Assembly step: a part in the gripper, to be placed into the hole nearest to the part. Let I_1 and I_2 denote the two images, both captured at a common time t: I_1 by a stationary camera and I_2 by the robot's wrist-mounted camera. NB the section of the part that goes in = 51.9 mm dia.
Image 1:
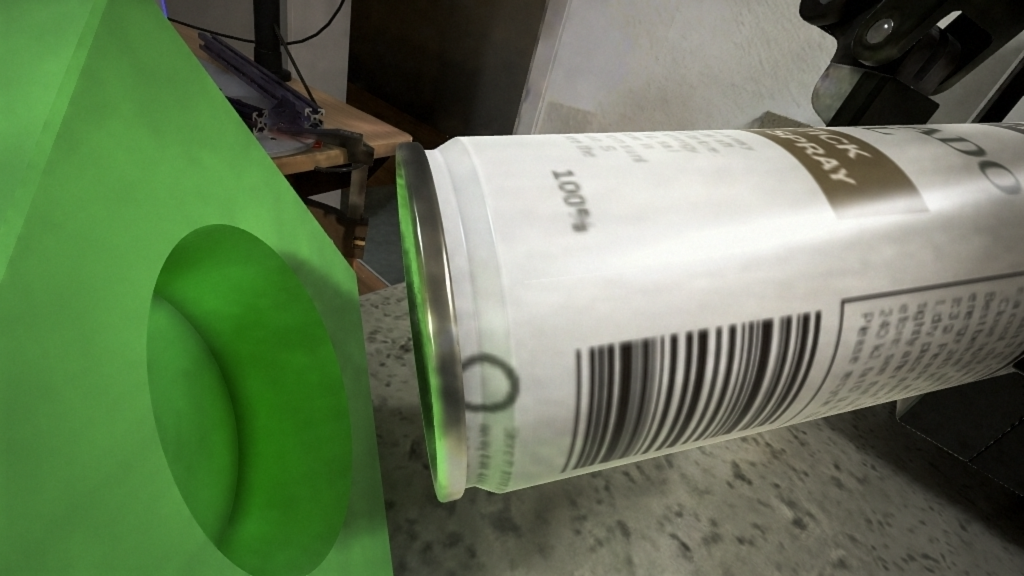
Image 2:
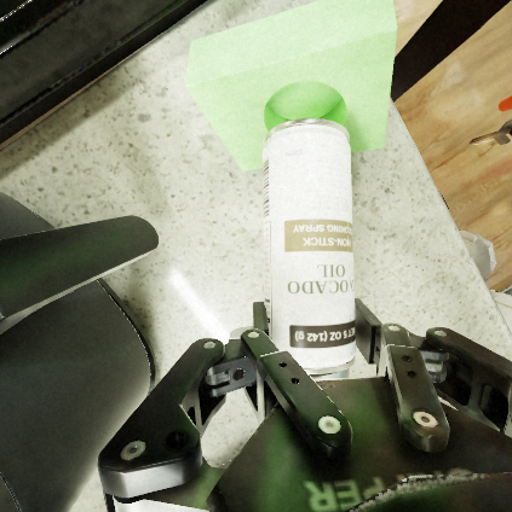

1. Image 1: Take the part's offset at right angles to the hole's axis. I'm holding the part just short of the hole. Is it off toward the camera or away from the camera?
It's off toward the camera.

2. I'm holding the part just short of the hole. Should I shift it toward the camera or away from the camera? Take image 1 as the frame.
I should shift it away from the camera.

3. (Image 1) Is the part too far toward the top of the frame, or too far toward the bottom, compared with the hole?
Too far toward the top

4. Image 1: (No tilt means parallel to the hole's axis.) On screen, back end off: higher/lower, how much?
Lower, 9°

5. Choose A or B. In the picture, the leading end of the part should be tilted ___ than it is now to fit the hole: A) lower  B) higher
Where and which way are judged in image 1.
A

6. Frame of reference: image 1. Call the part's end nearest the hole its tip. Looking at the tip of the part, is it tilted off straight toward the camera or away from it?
Toward

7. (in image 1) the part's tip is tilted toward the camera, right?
yes

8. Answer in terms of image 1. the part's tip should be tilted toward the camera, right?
no
